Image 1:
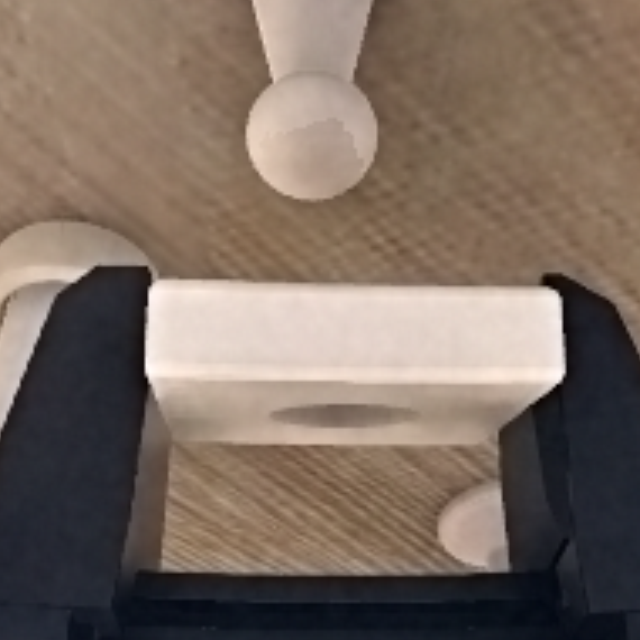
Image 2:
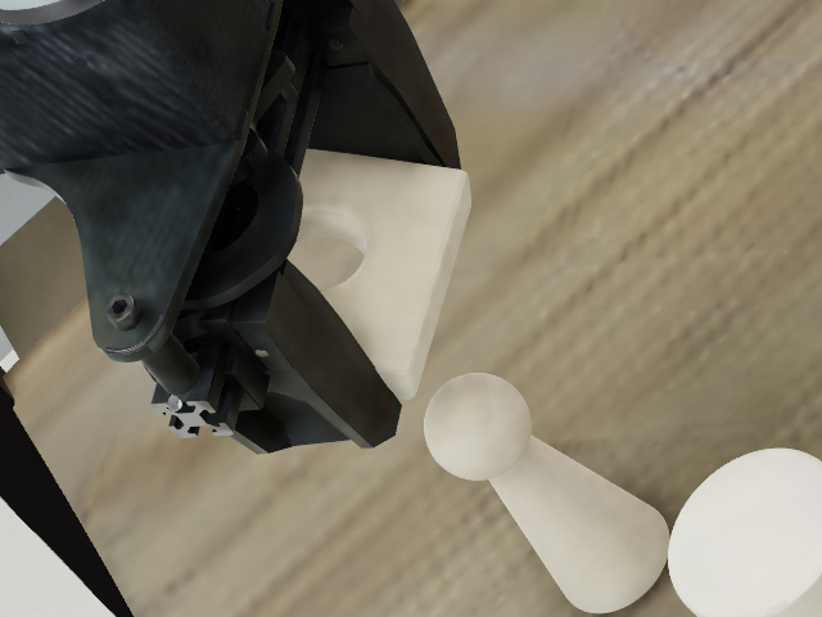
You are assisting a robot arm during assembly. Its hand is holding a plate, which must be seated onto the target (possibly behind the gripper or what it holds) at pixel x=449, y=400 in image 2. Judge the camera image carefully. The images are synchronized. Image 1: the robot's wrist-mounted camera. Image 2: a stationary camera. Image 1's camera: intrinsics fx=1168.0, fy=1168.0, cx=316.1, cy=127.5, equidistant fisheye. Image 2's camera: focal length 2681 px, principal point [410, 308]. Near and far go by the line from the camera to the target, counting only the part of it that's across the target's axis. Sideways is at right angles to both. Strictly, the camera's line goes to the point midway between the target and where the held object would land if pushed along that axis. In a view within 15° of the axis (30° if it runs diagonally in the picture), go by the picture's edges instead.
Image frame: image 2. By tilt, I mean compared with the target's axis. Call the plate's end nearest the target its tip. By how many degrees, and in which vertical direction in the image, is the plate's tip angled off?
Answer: 19° down
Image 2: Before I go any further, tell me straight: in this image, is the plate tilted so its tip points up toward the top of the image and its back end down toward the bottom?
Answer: No
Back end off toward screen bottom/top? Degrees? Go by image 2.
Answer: Toward screen top, 19°
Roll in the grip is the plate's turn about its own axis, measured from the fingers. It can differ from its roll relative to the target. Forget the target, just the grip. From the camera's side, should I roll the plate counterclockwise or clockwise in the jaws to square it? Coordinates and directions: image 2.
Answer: counterclockwise
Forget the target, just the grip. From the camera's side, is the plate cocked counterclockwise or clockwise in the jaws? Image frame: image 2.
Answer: clockwise
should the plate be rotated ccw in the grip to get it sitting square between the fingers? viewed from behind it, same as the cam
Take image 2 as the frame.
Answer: yes
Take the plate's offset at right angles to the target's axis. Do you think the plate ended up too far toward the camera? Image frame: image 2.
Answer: No
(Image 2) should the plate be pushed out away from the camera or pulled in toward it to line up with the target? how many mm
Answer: pulled in toward the camera, 6 mm
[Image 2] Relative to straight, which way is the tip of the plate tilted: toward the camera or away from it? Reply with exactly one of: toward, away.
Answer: away
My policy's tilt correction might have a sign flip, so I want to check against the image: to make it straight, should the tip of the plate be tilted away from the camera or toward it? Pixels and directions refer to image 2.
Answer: The tip should be tilted toward the camera.
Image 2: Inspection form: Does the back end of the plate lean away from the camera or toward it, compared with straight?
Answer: The back end leans 22° toward the camera.
